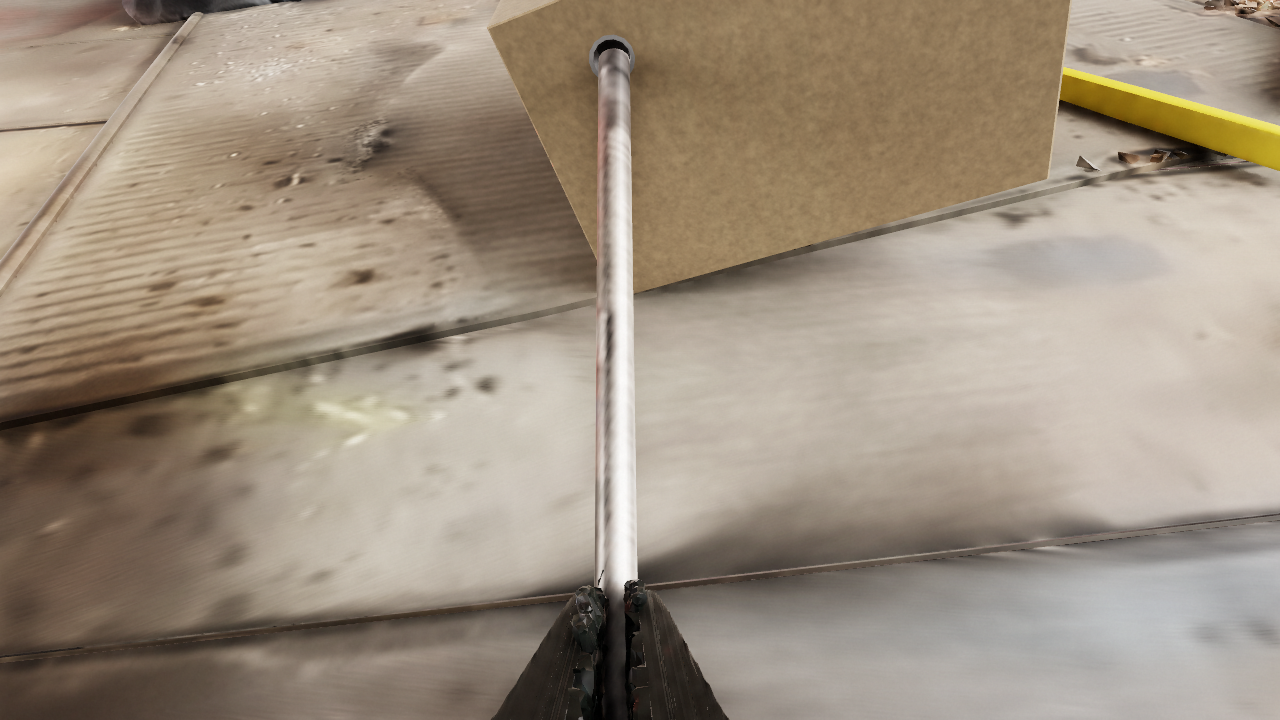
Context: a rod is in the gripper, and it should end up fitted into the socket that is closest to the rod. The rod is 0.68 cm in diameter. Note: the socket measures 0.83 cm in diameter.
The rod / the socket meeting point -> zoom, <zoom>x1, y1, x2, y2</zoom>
<zoom>550, 0, 710, 160</zoom>
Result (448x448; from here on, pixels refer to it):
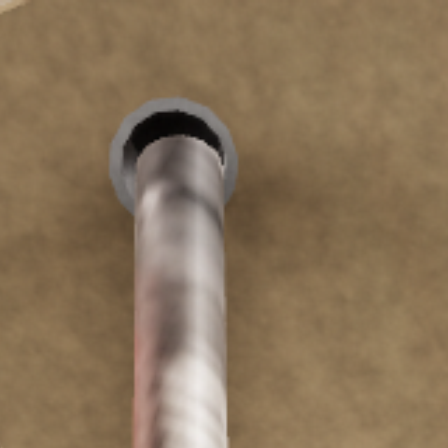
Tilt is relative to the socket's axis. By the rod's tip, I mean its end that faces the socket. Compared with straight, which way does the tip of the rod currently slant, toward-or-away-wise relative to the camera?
Toward the camera
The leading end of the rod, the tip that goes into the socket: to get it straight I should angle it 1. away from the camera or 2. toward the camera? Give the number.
1
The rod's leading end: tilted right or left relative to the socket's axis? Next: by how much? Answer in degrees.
Left, 2°
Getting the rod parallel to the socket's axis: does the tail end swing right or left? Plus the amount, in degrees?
Left, 2°
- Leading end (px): (179, 171)
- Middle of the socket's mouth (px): (173, 166)
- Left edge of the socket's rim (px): (120, 161)
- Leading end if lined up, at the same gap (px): (172, 176)
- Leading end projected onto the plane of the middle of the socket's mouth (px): (179, 160)
